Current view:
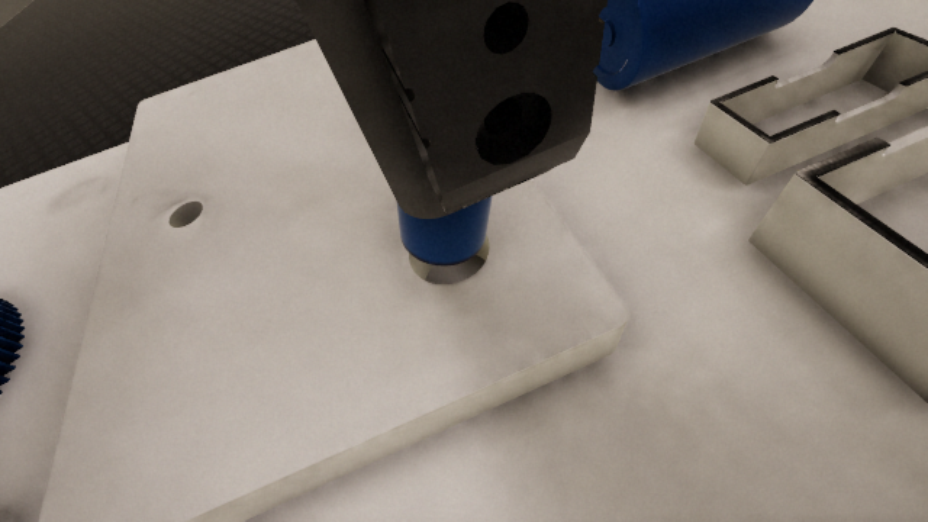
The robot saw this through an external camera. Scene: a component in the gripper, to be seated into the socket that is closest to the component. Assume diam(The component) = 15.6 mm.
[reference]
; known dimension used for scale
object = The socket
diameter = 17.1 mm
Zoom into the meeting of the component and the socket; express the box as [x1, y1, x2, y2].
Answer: [330, 170, 560, 400]
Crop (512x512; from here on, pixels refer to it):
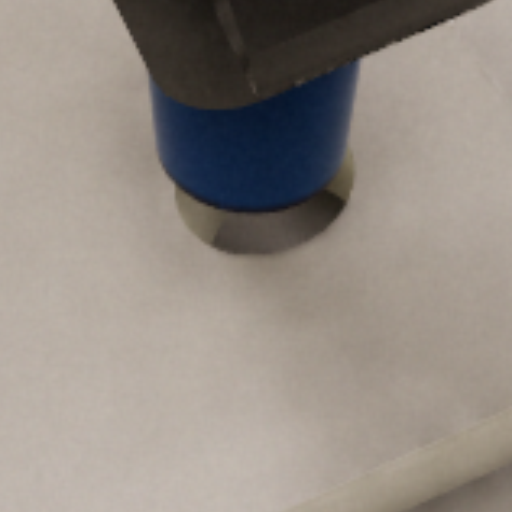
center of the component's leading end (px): [251, 140]
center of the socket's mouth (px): [263, 176]
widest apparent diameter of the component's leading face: 191 px
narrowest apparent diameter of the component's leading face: 145 px
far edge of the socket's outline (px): [242, 113]
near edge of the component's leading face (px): [275, 215]
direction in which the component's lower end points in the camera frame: [-0.06, 0.59, 0.80]
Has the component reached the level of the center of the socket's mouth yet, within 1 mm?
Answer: no
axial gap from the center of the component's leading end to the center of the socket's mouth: 11 mm
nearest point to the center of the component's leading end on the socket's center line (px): [238, 100]
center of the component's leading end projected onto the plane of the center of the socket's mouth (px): [276, 214]
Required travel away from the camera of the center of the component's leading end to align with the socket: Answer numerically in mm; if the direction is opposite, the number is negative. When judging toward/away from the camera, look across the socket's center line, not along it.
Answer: +5
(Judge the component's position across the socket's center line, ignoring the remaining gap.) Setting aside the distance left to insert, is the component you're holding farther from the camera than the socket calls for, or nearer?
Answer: Nearer
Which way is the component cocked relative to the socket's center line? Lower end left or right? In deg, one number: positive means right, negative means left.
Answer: -13
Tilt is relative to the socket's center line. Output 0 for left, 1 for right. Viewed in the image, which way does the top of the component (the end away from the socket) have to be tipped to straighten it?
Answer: 0
